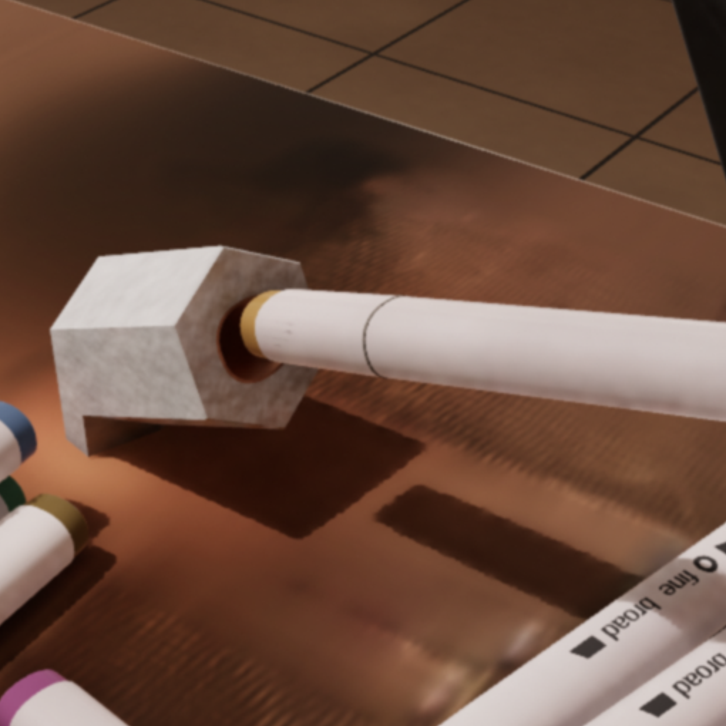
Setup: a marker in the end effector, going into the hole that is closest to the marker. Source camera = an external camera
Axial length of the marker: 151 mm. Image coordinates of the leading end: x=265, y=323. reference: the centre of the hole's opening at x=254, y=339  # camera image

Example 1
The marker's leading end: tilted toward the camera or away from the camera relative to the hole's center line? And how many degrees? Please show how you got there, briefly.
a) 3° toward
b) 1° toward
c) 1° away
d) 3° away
If it were straight, the marker would be seen about 38° from end-on
It's seen about 41° from end-on
Its rear end leans 41 - 38 = 3° away from the camera, so its leading end points toward the camera
Answer: a
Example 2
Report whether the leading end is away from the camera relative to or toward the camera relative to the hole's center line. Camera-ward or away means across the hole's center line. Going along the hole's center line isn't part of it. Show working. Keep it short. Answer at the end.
Leading end at x=265, y=323, hole at x=254, y=339
Gap along the axis ≈ 5.9 mm
Pushed straight in, it lands at x=247, y=323
Its miss has a component of 6.8 px toward the camera
Scale that way ≈ 3.97 px/mm
Offset = 6.8 / 3.97 = 1.7 mm
Answer: Toward
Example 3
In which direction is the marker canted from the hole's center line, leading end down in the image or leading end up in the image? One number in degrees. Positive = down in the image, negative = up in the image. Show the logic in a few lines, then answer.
Leading end at x=265, y=323
50 mm back along its center line: x=450, y=342
If it were straight, that would be at x=441, y=317
The difference has a component of 25.6 px down in the image
At about 5.65 px/mm, that's 25.6 / 5.65 = 4.5 mm
Its rear end leans asin(4.5 / 50) = 5° that way, so its leading end points up in the image
Answer: -5
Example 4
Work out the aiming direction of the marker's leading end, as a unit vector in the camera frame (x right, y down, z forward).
[-0.74, -0.10, 0.67]
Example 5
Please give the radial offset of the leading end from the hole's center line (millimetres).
3.5 mm
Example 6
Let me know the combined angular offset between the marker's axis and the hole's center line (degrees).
6°
